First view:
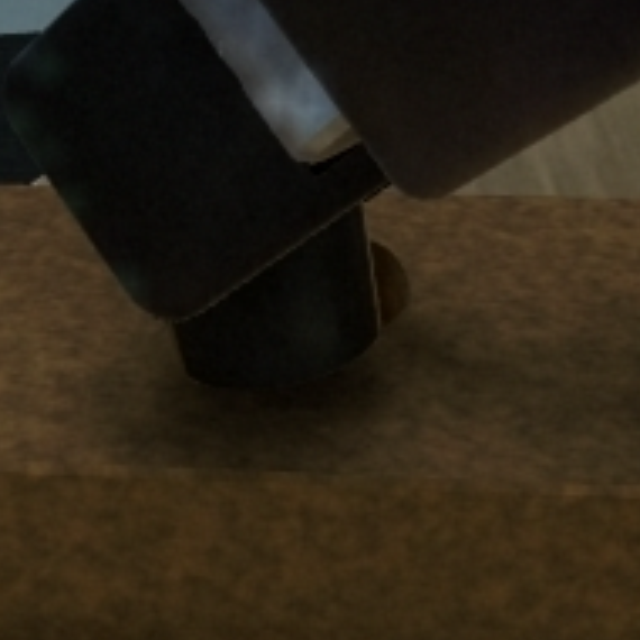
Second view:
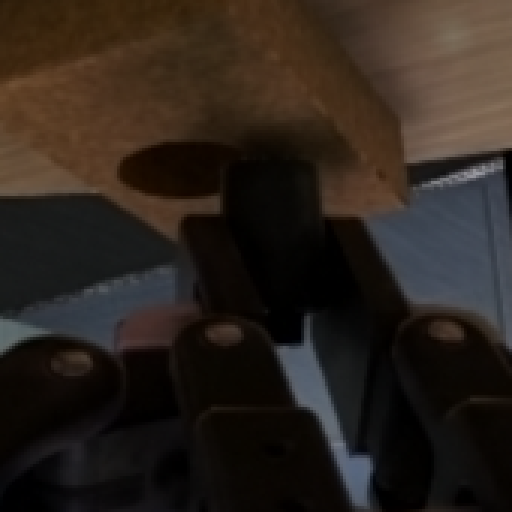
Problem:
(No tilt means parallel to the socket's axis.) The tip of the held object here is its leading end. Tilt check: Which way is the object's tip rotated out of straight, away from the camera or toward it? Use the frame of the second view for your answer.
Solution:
The tip is rotated 14° toward the camera.
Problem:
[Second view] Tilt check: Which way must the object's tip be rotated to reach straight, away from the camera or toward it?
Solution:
The tip must be rotated 14° away from the camera.
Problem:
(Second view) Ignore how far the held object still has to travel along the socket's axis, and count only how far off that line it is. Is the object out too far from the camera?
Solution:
No
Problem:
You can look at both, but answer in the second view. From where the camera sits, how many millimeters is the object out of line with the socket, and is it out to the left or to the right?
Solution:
14 mm, to the right
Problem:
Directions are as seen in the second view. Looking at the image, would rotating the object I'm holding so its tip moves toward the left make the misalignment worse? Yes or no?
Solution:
No
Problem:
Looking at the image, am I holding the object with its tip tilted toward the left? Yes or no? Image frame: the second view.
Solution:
No
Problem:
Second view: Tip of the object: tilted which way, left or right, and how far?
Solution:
2° to the right
